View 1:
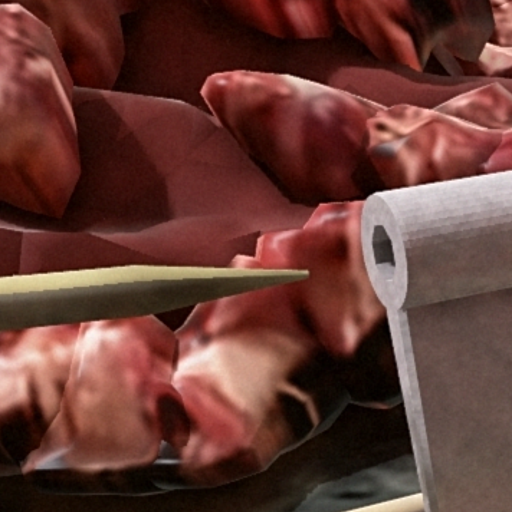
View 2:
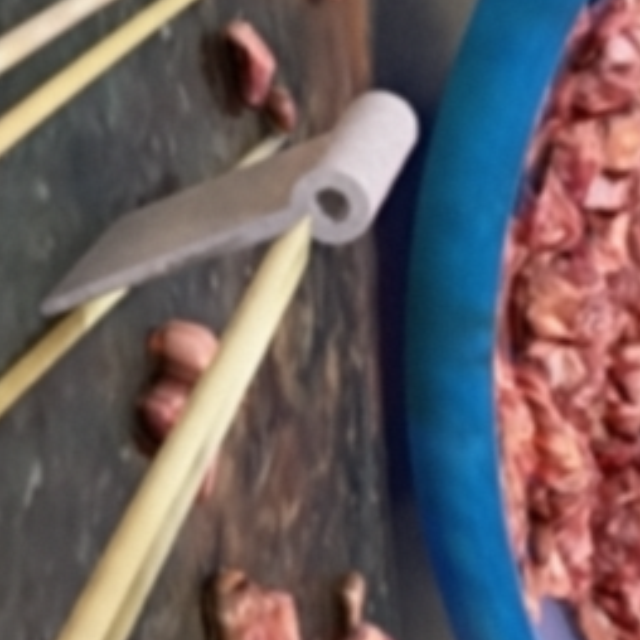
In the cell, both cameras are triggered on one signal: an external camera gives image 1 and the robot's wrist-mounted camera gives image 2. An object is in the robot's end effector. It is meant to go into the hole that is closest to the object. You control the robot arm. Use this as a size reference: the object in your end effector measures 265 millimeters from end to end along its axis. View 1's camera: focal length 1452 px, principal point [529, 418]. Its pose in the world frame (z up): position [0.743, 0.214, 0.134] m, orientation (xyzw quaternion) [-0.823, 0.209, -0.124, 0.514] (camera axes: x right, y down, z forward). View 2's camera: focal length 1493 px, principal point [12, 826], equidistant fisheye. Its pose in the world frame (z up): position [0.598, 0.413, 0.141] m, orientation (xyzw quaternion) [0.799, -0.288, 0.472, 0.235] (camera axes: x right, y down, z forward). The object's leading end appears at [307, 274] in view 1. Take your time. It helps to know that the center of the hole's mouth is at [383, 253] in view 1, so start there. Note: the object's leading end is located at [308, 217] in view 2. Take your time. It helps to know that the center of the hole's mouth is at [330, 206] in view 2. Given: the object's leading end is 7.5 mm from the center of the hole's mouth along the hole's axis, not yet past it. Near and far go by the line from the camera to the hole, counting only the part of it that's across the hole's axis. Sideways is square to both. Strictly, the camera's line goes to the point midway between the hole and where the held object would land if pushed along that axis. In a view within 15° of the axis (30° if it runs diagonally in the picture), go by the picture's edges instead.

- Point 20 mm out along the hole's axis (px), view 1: [182, 289]
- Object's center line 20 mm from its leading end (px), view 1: [96, 295]
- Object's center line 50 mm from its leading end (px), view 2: [231, 368]
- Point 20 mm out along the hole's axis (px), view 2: [296, 260]
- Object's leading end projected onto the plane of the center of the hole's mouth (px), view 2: [320, 198]
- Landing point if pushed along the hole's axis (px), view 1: [379, 261]

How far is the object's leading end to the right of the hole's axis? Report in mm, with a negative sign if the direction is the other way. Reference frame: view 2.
-1.7

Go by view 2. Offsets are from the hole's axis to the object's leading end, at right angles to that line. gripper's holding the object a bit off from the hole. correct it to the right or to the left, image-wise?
to the right

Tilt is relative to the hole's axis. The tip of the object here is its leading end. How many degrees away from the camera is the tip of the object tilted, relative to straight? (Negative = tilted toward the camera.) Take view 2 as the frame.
4.2°

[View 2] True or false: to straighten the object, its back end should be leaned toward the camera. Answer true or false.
false
